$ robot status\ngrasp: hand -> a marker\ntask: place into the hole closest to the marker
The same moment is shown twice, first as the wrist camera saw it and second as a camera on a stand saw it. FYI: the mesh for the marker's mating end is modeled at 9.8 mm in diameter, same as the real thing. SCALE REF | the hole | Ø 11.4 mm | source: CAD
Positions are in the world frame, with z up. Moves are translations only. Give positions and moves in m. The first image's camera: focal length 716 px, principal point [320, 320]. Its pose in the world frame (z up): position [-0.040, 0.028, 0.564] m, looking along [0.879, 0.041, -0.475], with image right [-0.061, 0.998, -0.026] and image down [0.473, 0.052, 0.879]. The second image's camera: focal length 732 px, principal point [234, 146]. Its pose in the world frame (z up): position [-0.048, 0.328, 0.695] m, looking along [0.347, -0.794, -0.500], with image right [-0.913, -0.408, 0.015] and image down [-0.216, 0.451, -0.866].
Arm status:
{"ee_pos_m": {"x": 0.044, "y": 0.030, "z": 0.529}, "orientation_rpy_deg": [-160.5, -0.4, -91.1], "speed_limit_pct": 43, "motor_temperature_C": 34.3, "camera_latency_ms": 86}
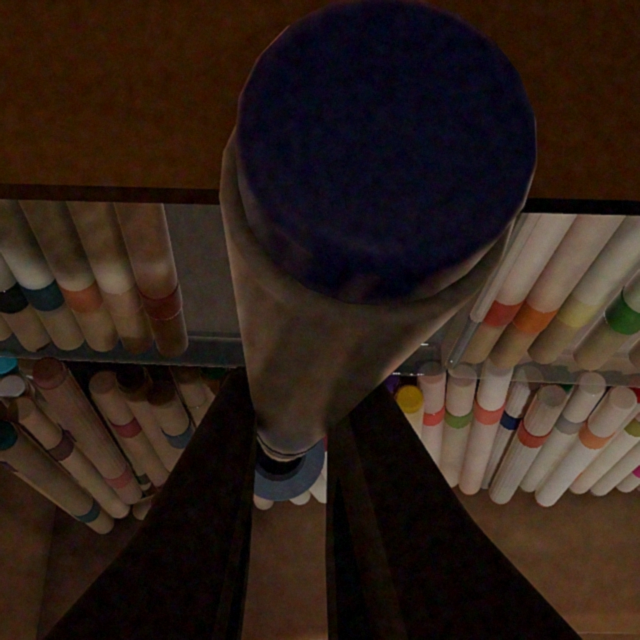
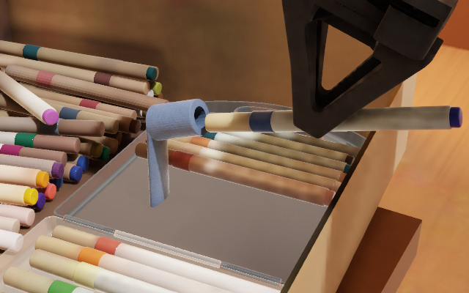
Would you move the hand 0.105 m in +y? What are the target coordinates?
{"x": 0.044, "y": 0.135, "z": 0.529}

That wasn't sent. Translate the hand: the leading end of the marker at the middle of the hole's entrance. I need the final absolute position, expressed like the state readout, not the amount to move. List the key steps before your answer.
Now at {"x": 0.044, "y": 0.030, "z": 0.529}
Move by {"x": 0.005, "y": -0.001, "z": 0.002}
x: 0.044 + 0.005 = 0.049
y: 0.030 - 0.001 = 0.029
z: 0.529 + 0.002 = 0.531
So: {"x": 0.049, "y": 0.029, "z": 0.531}
